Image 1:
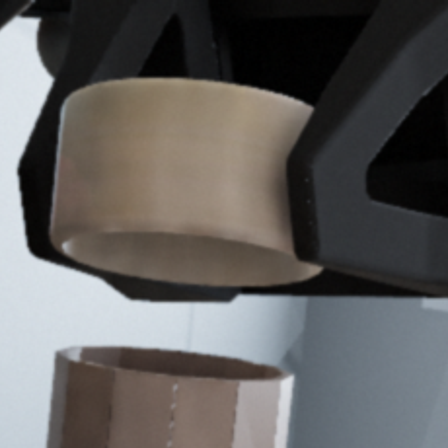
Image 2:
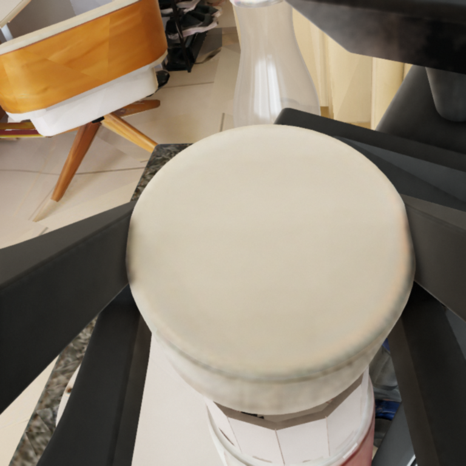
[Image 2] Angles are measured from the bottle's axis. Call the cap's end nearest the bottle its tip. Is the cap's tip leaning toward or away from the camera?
It's leaning away from the camera.
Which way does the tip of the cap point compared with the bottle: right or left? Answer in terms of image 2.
Left
